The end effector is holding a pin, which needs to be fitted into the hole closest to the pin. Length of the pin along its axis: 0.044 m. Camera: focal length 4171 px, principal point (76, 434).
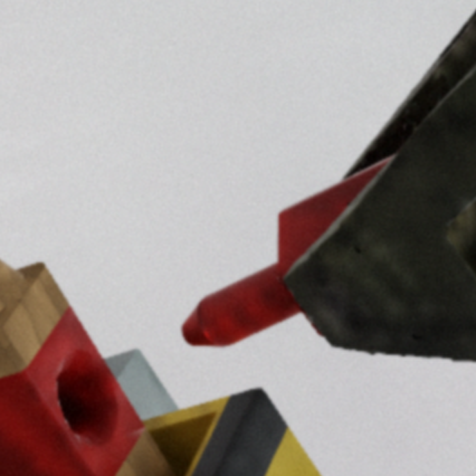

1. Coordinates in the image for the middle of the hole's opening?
(87, 397)
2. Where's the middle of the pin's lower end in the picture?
(188, 334)
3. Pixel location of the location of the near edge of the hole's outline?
(62, 405)
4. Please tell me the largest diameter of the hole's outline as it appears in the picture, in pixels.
89
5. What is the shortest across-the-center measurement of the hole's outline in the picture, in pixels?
50
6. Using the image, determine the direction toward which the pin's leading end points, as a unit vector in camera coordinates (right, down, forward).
[-0.71, 0.33, 0.62]
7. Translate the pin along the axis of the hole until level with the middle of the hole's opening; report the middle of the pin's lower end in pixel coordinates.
(98, 361)
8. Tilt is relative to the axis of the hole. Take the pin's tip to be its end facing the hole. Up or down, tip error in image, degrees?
Down 7°
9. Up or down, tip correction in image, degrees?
Up 7°
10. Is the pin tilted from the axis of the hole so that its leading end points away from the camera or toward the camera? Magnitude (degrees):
3° away
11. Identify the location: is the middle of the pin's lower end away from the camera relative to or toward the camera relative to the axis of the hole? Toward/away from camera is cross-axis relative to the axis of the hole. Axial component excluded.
away
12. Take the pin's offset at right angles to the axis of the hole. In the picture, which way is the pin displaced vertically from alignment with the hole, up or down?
Up
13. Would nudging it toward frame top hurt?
Yes
